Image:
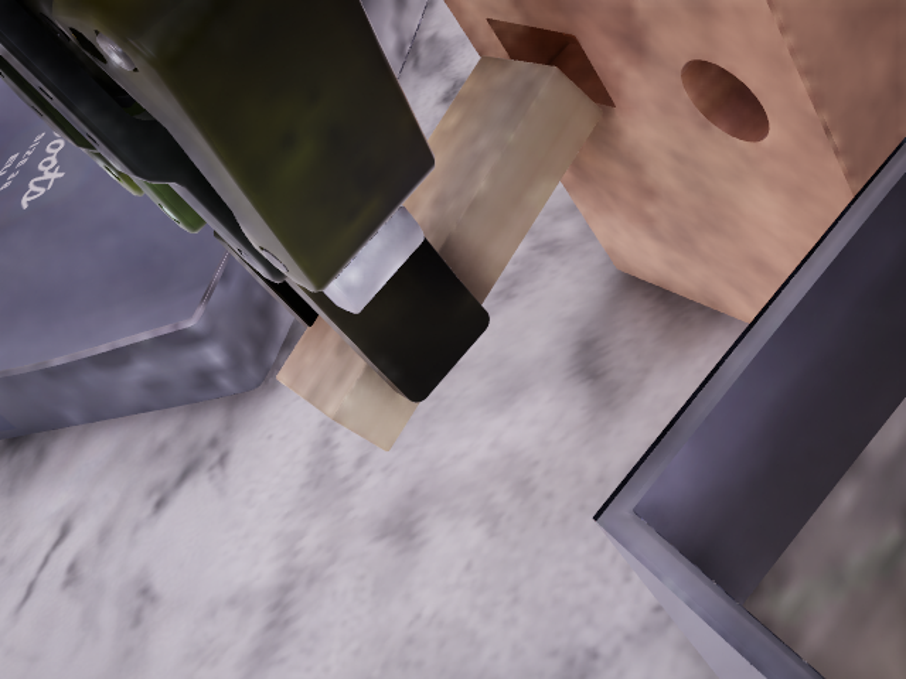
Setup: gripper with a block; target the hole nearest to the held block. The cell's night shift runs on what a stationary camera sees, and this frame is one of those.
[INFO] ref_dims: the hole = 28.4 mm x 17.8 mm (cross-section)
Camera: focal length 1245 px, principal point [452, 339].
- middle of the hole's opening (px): [549, 61]
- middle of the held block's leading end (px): [541, 82]
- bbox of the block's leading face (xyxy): [481, 54, 605, 111]
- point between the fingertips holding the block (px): [408, 336]
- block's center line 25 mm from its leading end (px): [472, 191]
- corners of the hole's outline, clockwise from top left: [484, 17], [574, 35], [617, 108], [527, 85]
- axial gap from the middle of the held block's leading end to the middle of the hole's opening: 4 mm
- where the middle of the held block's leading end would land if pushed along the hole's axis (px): [554, 68]
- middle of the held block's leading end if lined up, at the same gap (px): [536, 75]
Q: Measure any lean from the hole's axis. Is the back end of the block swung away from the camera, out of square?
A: Yes
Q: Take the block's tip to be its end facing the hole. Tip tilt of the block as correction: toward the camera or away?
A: As correction, the tip should be tilted 6° away from the camera.
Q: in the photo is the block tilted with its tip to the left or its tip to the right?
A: left
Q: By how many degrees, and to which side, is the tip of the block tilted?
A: 11° to the left
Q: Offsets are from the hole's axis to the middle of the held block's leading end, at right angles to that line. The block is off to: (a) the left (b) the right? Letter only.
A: b
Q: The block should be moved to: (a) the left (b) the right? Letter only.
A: a
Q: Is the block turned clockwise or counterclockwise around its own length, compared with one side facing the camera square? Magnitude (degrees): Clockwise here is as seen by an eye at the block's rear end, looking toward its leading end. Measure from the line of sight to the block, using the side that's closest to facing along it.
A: clockwise, 33°
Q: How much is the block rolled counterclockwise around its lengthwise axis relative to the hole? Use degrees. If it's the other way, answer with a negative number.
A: 4
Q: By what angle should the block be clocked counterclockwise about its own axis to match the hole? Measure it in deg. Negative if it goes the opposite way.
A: -4
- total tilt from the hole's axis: 13°
